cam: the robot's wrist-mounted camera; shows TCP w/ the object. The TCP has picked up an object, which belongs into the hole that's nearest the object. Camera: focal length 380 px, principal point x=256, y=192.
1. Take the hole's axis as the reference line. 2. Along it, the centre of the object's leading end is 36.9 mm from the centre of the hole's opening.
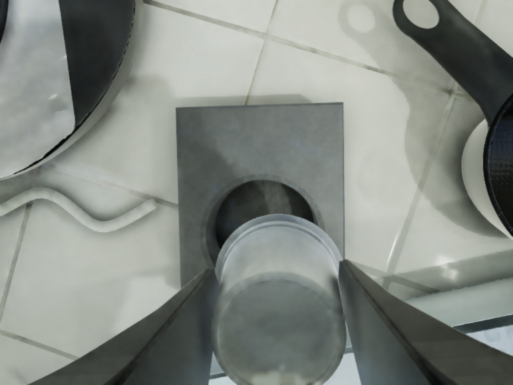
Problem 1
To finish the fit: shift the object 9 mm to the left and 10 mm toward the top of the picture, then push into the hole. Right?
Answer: Not yet. Tilt the object's tail end 6 degrees toward the top of the picture, pivoting on its leading end. Then make that move, and slide it straight in.
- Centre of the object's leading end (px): x=279, y=277
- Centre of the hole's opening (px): x=262, y=236
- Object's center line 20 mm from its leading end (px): x=278, y=298
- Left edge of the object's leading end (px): x=215, y=276
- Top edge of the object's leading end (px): x=279, y=213
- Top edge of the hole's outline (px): x=262, y=179
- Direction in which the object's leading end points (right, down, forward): [0.07, -0.14, 0.99]
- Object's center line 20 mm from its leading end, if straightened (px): x=278, y=293
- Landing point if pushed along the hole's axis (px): x=279, y=257
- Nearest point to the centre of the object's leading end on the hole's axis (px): x=257, y=251
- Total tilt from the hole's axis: 6 degrees
